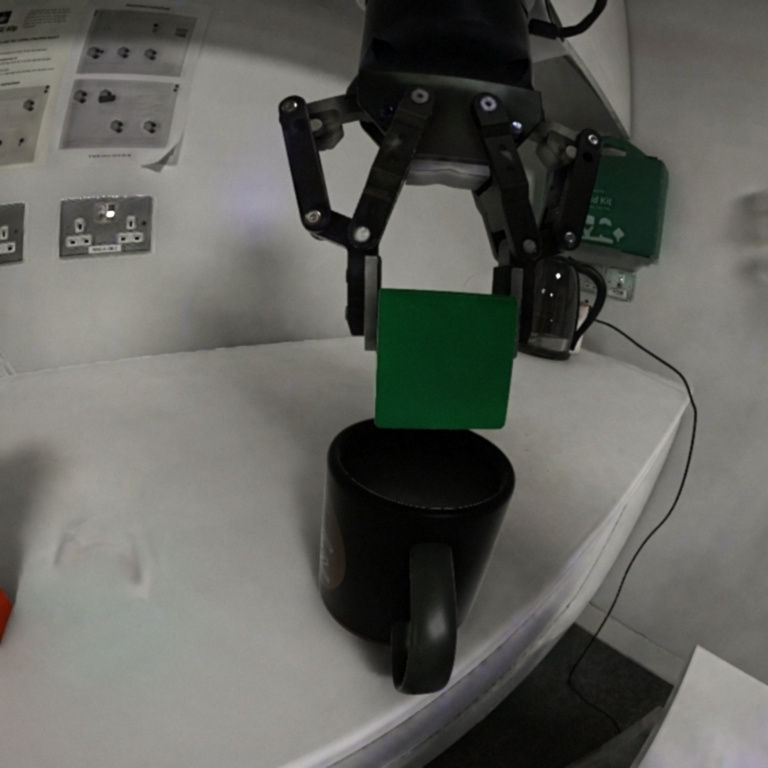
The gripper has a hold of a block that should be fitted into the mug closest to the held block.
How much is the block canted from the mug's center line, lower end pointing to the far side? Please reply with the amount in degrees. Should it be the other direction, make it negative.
-4
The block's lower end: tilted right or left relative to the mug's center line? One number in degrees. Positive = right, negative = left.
5
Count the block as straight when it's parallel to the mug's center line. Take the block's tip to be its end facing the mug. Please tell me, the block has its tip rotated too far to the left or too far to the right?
Too far to the right.
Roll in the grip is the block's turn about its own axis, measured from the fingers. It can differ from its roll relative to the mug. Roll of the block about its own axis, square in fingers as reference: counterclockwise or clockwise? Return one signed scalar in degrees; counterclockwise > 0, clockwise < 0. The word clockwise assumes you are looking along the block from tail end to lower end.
1
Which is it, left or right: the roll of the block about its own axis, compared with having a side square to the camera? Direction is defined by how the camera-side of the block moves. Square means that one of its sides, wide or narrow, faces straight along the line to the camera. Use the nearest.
right
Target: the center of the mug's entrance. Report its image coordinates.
(423, 454)
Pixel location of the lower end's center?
(432, 409)
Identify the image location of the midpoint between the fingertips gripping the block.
(436, 358)
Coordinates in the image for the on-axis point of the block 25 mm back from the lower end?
(436, 351)
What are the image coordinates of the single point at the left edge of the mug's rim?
(340, 438)
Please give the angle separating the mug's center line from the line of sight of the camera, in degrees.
61
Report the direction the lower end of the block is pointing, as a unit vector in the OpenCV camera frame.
[-0.04, 0.97, 0.25]
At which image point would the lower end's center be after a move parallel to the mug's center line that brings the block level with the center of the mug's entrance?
(423, 455)
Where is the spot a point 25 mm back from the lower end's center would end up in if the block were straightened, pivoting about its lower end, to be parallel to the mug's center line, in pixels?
(441, 353)
